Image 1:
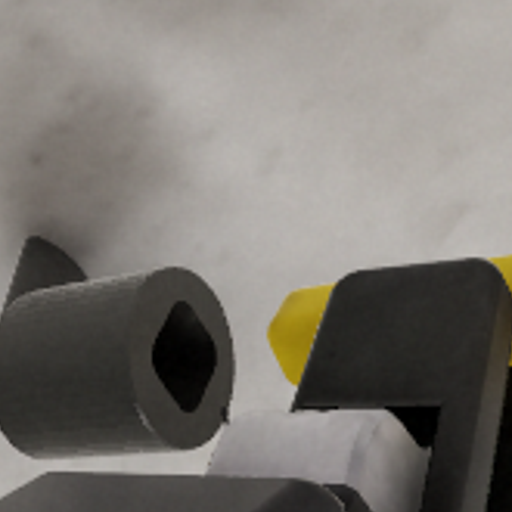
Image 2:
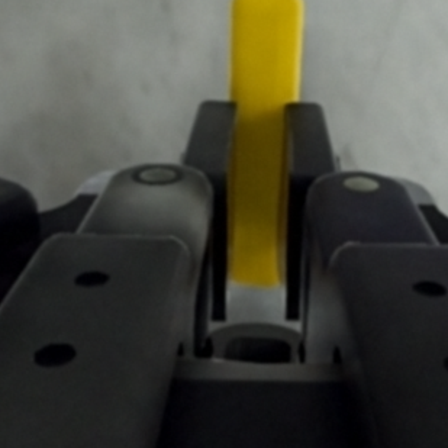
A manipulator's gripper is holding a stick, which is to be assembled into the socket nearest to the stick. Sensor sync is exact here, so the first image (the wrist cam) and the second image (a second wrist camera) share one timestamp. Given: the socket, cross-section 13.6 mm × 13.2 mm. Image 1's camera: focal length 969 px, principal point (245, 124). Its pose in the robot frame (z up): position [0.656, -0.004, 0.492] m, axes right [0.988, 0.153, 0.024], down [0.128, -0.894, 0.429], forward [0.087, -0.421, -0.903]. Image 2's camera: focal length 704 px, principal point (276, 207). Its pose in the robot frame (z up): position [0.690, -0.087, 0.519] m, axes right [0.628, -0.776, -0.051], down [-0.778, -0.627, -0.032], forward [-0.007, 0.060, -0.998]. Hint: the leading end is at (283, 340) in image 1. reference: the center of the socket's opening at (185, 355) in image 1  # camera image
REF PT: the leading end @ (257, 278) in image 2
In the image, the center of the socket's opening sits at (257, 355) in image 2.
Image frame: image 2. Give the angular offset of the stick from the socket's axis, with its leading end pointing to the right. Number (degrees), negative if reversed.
0

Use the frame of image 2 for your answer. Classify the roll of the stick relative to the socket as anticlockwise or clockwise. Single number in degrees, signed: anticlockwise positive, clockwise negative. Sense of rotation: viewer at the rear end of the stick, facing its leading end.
-8

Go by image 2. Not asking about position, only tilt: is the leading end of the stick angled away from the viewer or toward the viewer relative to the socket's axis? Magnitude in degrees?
0°

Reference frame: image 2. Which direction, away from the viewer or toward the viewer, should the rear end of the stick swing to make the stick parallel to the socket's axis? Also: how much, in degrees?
0°

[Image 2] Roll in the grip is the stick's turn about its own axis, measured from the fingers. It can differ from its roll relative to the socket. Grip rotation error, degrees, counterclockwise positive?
-13°

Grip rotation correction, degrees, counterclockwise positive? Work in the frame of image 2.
+13°

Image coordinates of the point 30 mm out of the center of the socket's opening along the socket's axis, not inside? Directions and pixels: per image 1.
(372, 332)

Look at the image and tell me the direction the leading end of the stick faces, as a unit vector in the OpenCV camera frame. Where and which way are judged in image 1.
[-0.84, 0.22, 0.49]

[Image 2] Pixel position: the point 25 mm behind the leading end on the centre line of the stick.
(262, 150)

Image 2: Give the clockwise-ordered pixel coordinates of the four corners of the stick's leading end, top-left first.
(238, 263), (289, 270), (278, 293), (224, 286)

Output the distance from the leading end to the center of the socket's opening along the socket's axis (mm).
17

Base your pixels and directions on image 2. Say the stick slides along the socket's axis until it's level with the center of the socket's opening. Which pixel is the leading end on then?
(255, 354)

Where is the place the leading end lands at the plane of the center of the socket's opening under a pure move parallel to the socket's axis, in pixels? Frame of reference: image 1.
(184, 352)
